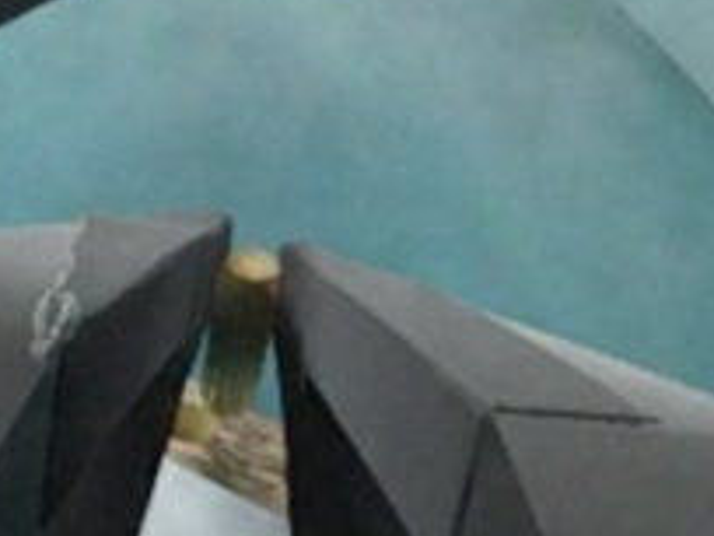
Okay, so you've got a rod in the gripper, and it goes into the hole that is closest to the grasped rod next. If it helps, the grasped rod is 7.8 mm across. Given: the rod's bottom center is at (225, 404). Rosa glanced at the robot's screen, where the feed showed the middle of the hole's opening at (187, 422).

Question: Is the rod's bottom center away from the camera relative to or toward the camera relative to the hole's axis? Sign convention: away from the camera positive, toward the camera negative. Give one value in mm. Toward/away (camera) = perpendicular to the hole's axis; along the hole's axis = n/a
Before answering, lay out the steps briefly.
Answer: Bottom at (225, 404), hole at (187, 422)
Gap along the axis ≈ 6.9 mm
Pushed straight in, it lands at (217, 437)
Its miss has a component of 9.1 px toward the camera
Scale that way ≈ 5.27 px/mm
Offset = 9.1 / 5.27 = 1.7 mm
Answer: -1.7
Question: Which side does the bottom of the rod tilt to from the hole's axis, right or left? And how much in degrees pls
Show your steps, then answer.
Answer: Bottom at (225, 404)
20 mm back along its center line: (248, 292)
If it were straight, that would be at (250, 291)
The difference has a component of 2.0 px left
At about 8.31 px/mm, that's 2.0 / 8.31 = 0.2 mm
Its tail end leans asin(0.2 / 20) = 1° that way, so its bottom points right
Answer: Right, 1°
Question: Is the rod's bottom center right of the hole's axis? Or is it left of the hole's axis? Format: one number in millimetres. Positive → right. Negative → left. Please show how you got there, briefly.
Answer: Bottom at (225, 404), hole at (187, 422)
Gap along the axis ≈ 6.9 mm
Pushed straight in, it lands at (217, 437)
Its miss has a component of 33.0 px right
Scale that way ≈ 7.1 px/mm
Offset = 33.0 / 7.1 = 4.6 mm
Answer: +4.6
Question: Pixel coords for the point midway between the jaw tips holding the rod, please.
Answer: (254, 256)
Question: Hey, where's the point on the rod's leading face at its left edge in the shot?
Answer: (199, 399)
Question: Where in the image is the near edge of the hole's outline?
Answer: (182, 443)
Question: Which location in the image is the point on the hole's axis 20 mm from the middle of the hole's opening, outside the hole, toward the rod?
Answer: (206, 317)
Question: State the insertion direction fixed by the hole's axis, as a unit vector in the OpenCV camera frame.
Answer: [-0.16, 0.68, 0.71]
